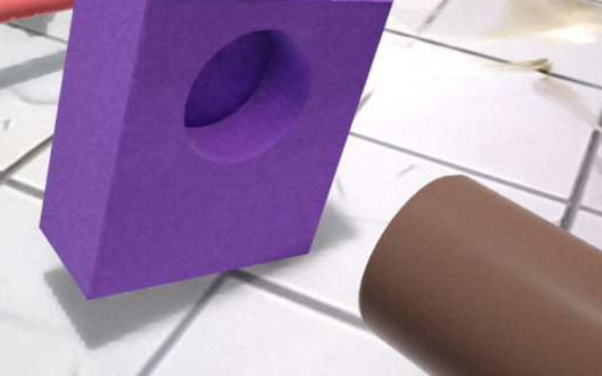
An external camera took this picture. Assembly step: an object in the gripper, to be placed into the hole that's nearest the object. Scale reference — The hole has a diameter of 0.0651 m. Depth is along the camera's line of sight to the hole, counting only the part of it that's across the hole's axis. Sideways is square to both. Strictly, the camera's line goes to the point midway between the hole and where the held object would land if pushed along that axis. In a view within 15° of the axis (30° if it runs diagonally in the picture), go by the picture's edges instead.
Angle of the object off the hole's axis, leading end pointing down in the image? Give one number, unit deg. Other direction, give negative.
8
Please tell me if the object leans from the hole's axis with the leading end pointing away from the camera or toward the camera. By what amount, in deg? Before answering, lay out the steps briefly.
If it were straight, the object would be seen about 61° from end-on
It's seen about 67° from end-on
Its rear end leans 67 - 61 = 6° away from the camera, so its leading end points toward the camera
So: 6° toward
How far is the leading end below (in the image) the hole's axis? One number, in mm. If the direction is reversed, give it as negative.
2.8
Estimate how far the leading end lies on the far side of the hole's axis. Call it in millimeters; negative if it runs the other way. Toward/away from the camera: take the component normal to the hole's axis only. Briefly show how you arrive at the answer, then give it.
Leading end at (414, 251), hole at (250, 98)
Gap along the axis ≈ 106.6 mm
Pushed straight in, it lands at (250, 107)
Its miss has a component of 5.9 px away from the camera
Scale that way ≈ 1.61 px/mm
Offset = 5.9 / 1.61 = 3.7 mm
So: 3.7
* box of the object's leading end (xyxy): [356, 173, 468, 326]
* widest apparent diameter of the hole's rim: 151 px
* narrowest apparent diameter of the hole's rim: 106 px
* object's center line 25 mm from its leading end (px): (474, 289)
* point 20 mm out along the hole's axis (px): (276, 121)
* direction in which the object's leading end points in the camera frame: [-0.70, -0.44, 0.57]
